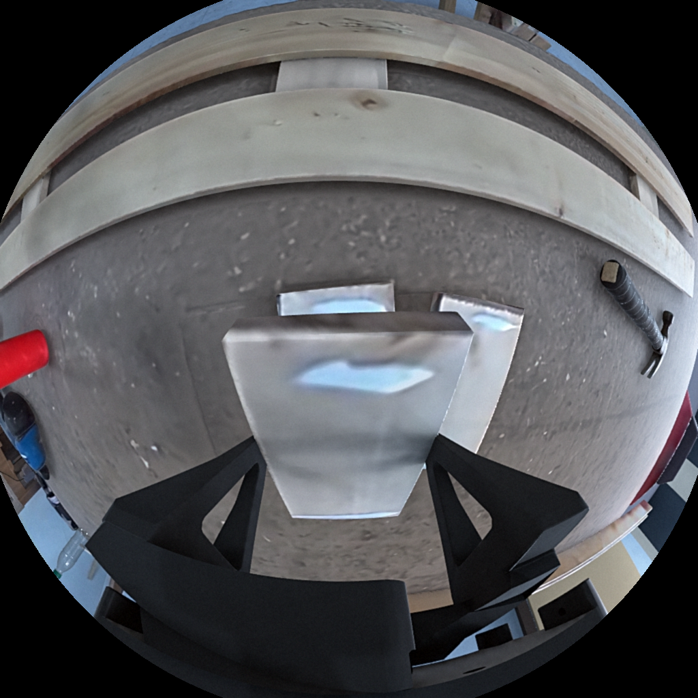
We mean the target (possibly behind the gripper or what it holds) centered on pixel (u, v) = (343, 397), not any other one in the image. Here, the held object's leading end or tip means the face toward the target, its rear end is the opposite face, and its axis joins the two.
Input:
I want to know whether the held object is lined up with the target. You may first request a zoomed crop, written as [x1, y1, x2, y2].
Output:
[160, 210, 580, 630]
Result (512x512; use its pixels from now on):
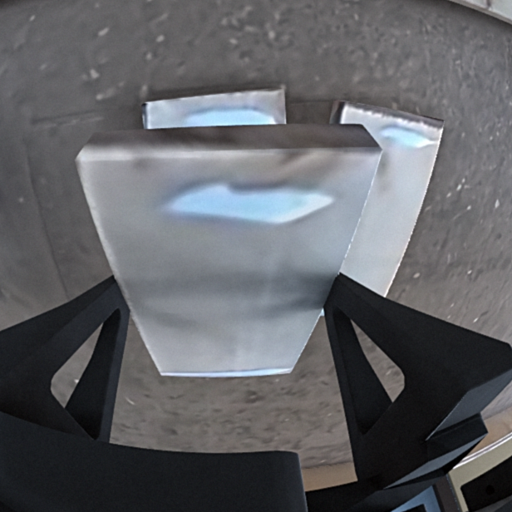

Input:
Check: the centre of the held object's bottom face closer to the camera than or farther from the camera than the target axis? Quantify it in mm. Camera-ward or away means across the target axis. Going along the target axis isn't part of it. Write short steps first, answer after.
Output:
Leading end at [224, 290], target at [223, 228]
Gap along the axis ≈ 60.4 mm
Pushed straight on, it lands at [223, 225]
Its miss has a component of 3.6 px closer to the camera
Scale that way ≈ 1.48 px/mm
Offset = 3.6 / 1.48 = 2.4 mm
So: Closer, 2.4 mm

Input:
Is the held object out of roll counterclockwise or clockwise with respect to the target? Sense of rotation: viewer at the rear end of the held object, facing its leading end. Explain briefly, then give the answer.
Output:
Across its leading end, its midline runs from [134, 287] to [314, 286]
Matched to the target, that would run from [136, 291] to [315, 281]
So it's rolled about 5° clockwise
So: Clockwise

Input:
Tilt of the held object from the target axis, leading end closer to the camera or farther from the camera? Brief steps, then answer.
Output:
If it were straight, the held object would be seen about 39° from end-on
It's seen about 56° from end-on
Its rear end leans 56 - 39 = 17° farther from the camera, so its leading end points closer to the camera
So: Closer

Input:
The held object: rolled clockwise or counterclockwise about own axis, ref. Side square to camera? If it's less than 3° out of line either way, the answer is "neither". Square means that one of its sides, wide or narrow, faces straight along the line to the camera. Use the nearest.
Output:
neither
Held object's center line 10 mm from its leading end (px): [225, 310]
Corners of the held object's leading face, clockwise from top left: [86, 124], [362, 124], [287, 353], [162, 354]
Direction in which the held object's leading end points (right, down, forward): [-0.02, -0.56, 0.83]
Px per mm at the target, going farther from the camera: 1.5
